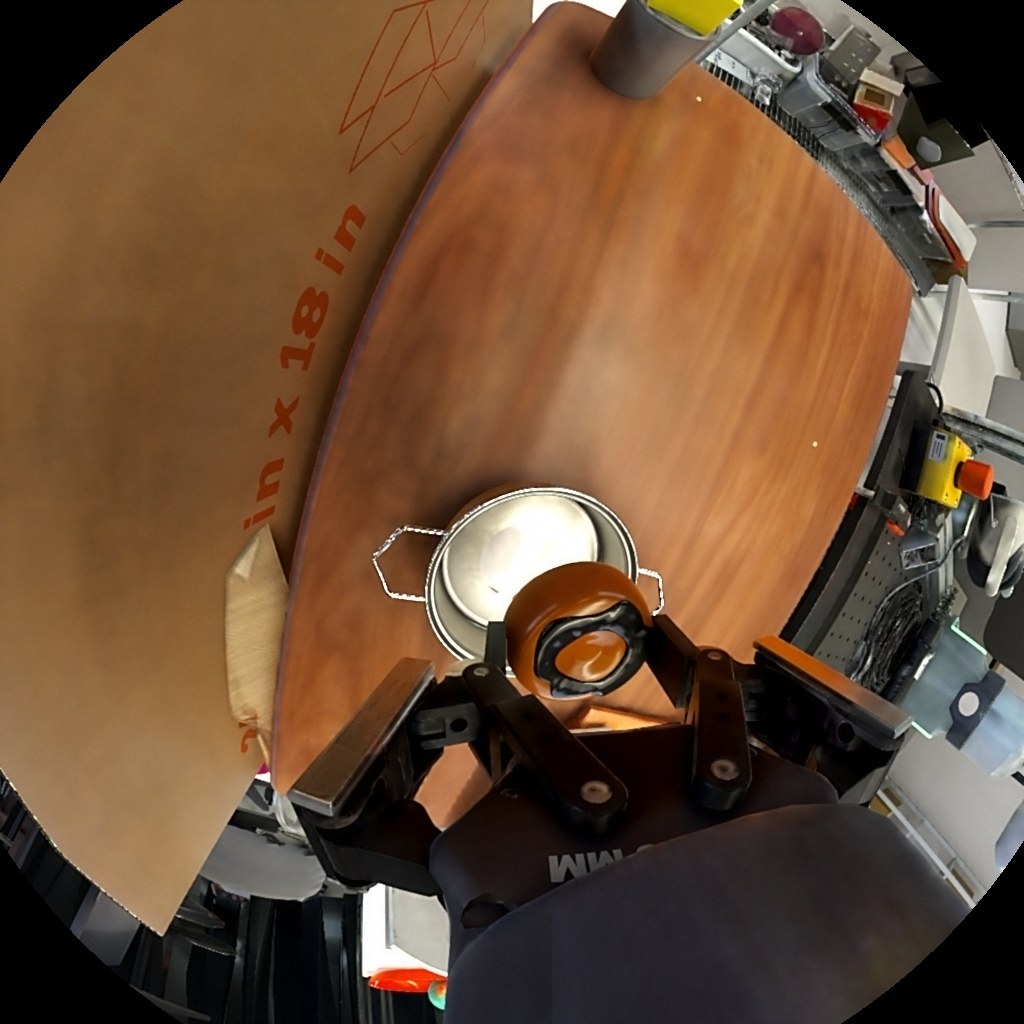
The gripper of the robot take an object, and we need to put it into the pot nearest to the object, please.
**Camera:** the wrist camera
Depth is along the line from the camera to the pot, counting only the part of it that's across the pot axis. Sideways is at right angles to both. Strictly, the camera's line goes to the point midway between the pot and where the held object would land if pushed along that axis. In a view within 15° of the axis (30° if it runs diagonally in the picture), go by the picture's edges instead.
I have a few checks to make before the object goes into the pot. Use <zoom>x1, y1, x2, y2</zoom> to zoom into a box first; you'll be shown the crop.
<zoom>340, 410, 800, 870</zoom>
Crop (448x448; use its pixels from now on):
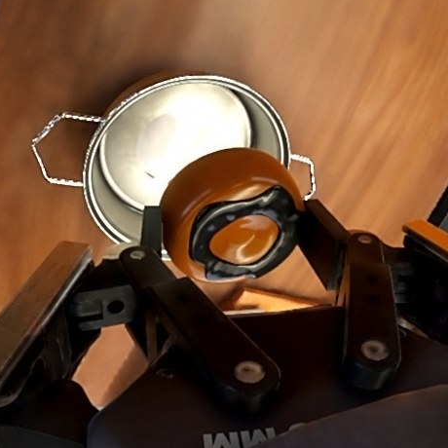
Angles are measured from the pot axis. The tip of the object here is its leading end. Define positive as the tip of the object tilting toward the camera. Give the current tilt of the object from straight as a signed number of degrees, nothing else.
4
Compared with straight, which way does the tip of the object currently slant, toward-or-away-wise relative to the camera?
Toward the camera
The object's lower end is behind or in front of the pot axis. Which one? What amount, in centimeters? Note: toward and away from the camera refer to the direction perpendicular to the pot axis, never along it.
behind, 0.75 cm
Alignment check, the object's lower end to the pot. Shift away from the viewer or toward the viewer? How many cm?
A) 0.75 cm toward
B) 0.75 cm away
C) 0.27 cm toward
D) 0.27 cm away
A
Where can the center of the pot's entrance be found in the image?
[191, 179]
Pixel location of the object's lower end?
[223, 201]
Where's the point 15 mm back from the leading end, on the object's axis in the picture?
[234, 224]
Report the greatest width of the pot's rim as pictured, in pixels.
208 px
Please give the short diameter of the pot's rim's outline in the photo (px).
173 px
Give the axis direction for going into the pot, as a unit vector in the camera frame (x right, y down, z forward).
[-0.17, -0.34, 0.93]
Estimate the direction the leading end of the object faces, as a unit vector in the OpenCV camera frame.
[-0.18, -0.40, 0.90]
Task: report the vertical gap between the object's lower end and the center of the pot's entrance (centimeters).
1.57 cm
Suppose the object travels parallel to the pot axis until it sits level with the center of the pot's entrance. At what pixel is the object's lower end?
[214, 183]
